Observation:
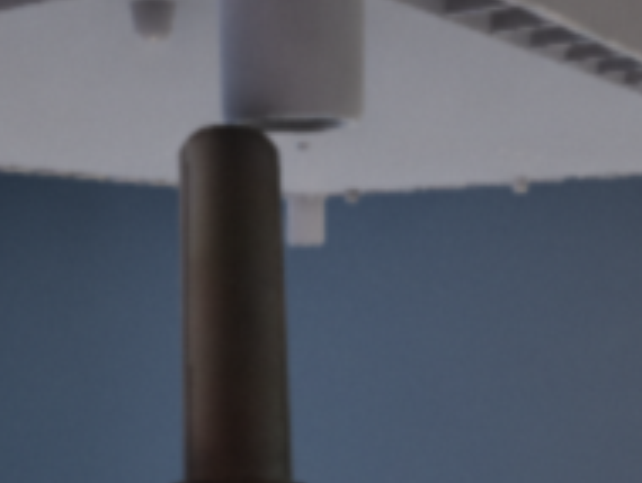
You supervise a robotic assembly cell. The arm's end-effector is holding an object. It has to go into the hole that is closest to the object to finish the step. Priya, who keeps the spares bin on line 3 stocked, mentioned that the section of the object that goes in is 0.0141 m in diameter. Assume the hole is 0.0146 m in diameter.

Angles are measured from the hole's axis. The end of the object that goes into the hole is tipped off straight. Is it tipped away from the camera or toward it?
away
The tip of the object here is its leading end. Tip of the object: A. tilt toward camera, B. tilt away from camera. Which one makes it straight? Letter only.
A
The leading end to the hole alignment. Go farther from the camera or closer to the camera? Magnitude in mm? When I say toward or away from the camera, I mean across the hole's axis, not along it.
Unclear from this view: somewhere between 5.0 mm closer and 10.0 mm farther. A closer look or another angle would help.
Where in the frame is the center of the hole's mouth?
[293, 124]
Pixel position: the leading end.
[228, 136]
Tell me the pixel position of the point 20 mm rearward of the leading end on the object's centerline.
[227, 279]
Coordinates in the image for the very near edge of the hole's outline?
[294, 117]
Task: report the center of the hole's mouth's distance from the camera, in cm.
17.2 cm
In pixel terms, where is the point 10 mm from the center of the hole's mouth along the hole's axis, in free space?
[294, 196]
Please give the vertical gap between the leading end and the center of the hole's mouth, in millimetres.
2.1
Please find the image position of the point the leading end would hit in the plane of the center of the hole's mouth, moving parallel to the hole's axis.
[228, 120]
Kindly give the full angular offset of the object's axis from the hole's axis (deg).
13
